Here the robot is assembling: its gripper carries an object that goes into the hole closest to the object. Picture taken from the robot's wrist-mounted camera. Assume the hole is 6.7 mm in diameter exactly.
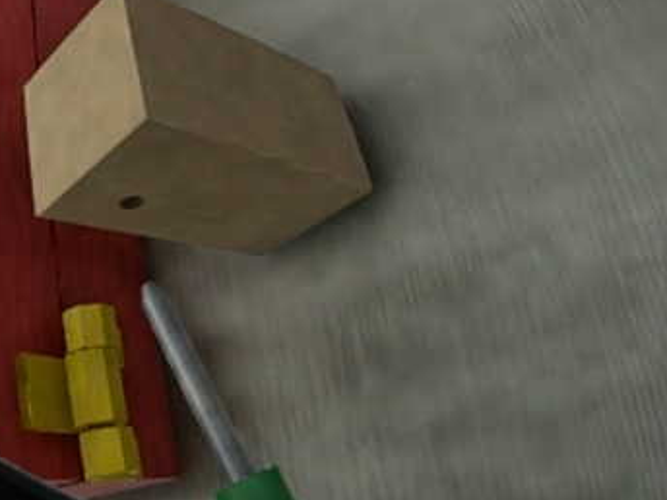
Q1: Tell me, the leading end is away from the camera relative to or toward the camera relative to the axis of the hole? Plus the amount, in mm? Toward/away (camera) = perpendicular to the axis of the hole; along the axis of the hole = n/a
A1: Toward, 4.4 mm
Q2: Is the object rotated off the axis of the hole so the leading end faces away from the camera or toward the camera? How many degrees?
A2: Away, 1°
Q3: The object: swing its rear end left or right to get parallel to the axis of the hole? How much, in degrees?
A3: Left, 14°
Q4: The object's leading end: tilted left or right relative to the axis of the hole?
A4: Left
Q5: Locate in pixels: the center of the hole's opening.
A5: (132, 202)
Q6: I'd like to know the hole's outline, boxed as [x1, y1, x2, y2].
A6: [118, 195, 145, 209]
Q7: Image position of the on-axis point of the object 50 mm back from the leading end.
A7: (247, 489)
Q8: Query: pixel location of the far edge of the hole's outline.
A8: (133, 208)
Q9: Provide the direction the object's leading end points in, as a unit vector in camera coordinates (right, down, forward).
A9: [-0.42, -0.81, 0.41]
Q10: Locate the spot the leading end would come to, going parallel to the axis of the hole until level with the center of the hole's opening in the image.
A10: (131, 194)
